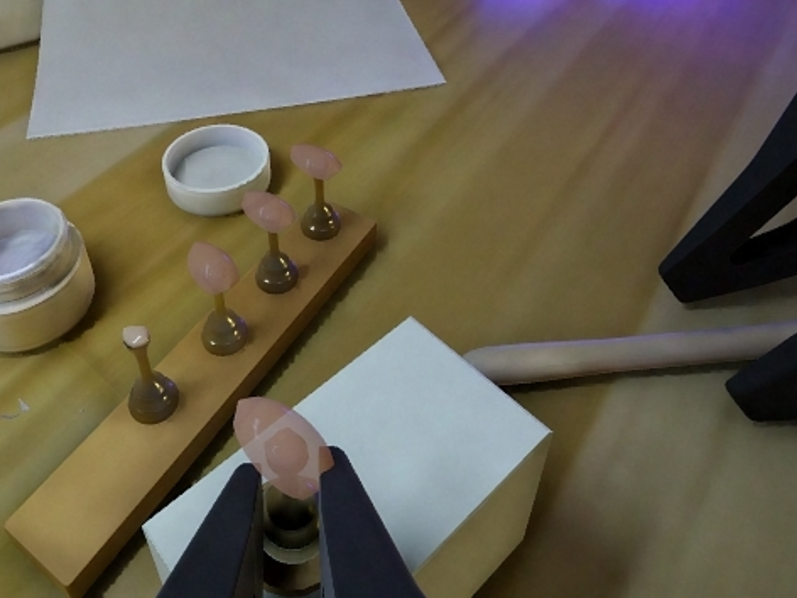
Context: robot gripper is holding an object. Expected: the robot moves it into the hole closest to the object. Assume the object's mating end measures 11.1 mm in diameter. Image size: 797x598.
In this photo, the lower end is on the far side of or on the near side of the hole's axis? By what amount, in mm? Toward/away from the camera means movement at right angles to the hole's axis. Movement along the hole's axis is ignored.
0 mm

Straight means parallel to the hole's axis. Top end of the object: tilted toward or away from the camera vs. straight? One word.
toward

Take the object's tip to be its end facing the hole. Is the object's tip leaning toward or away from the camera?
It's leaning away from the camera.

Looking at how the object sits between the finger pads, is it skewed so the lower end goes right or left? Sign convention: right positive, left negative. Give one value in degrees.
1
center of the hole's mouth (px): (291,532)
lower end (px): (293,521)
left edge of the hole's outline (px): (239,539)
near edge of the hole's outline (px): (298,590)
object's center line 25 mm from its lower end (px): (286,443)
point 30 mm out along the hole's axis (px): (279,418)
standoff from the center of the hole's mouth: 4 mm
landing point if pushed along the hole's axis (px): (294,533)
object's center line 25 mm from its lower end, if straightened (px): (282,426)
